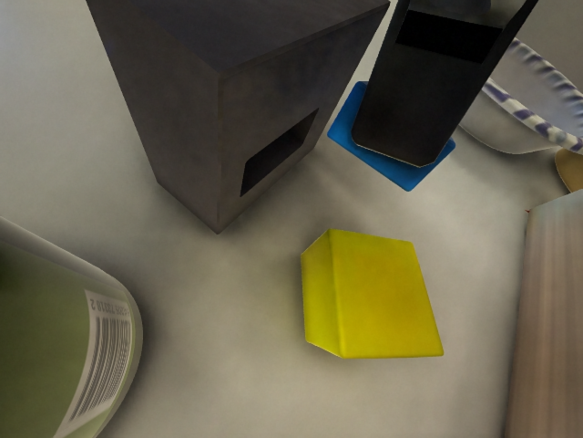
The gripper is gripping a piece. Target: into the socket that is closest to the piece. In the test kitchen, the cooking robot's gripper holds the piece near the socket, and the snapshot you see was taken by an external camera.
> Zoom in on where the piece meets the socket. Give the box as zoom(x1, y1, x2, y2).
zoom(130, 0, 490, 360)
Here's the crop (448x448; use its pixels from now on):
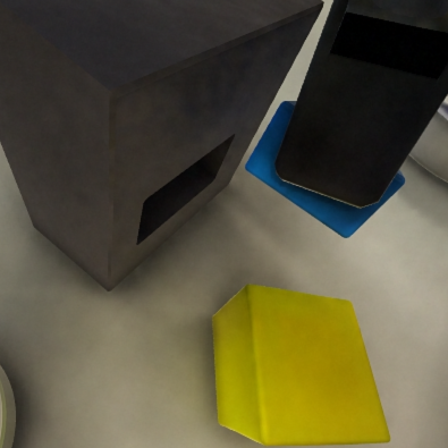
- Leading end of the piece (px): (278, 130)
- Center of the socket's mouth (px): (187, 188)
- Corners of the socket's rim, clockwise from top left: (143, 200), (236, 131), (214, 180), (135, 247)
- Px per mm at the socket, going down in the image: 3.6
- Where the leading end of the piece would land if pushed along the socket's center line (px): (251, 109)

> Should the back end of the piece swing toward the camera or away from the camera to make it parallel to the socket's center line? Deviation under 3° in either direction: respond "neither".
neither

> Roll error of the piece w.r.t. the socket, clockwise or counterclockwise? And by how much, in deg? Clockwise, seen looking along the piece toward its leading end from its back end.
Clockwise, 19°

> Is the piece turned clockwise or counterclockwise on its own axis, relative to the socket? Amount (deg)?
Clockwise, 19°

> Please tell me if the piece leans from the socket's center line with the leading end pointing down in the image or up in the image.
Down

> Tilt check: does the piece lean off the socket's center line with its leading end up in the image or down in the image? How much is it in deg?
Down, 4°
